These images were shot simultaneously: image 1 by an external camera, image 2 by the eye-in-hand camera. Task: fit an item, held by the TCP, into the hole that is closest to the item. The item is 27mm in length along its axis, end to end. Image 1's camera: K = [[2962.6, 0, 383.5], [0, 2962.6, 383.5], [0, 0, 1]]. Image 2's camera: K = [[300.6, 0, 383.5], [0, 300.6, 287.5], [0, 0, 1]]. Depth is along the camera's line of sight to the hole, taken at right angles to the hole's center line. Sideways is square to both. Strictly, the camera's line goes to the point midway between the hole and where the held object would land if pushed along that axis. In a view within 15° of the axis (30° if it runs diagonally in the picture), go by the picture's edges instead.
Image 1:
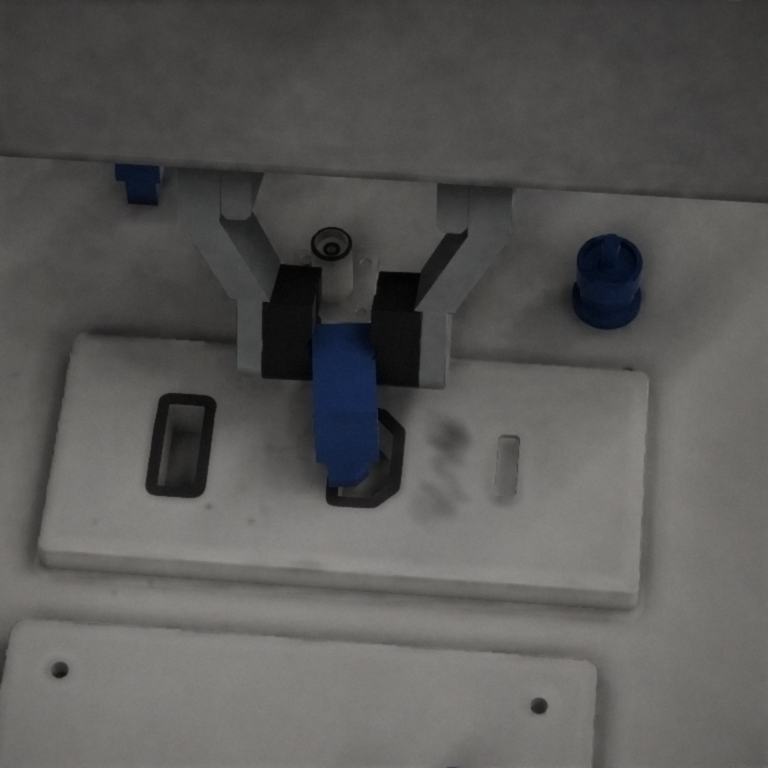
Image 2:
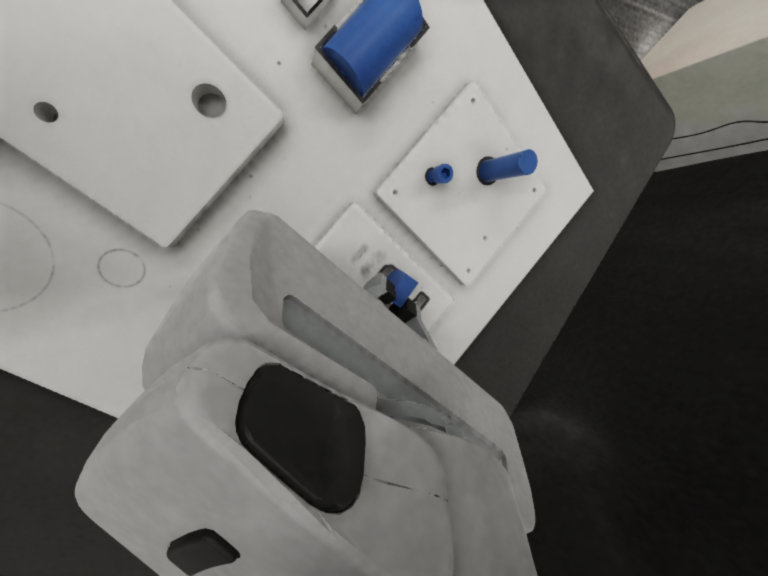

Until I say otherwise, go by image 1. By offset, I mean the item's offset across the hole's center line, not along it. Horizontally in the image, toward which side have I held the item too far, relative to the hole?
The left.
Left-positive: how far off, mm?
3.5 mm
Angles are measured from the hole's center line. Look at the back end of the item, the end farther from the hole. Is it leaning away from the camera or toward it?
Away
